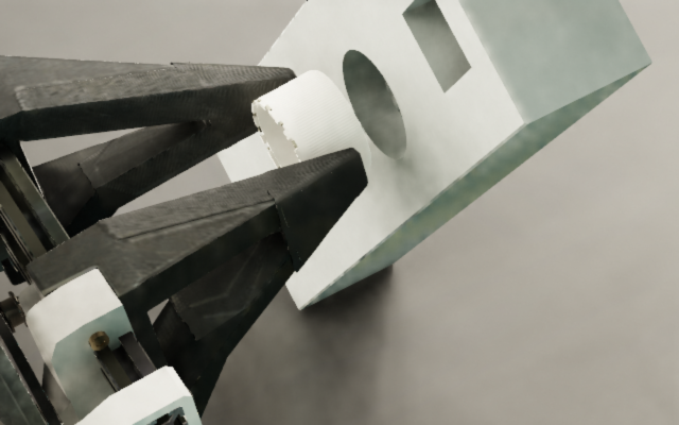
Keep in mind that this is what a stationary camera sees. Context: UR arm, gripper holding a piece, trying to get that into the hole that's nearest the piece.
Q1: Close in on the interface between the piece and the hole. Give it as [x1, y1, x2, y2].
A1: [250, 30, 460, 240]
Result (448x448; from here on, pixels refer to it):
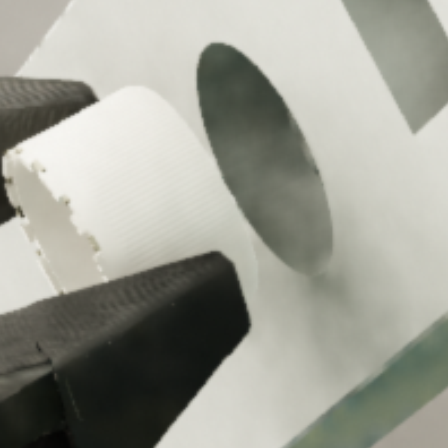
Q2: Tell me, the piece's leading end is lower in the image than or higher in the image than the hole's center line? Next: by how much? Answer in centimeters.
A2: 0.0 cm
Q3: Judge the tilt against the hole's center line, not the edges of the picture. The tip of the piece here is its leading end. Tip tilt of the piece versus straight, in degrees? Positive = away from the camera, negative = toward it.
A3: -6°
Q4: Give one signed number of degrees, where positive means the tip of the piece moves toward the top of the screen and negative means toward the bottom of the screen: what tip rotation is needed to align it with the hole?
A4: -4
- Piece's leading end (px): [196, 189]
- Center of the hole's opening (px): [263, 159]
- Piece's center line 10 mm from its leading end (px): [126, 229]
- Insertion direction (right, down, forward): [0.85, -0.42, 0.32]
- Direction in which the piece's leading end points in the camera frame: [0.84, -0.49, 0.22]
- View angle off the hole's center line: 69°
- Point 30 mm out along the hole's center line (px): [50, 261]
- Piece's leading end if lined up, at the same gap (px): [198, 190]
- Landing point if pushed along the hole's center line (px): [261, 158]
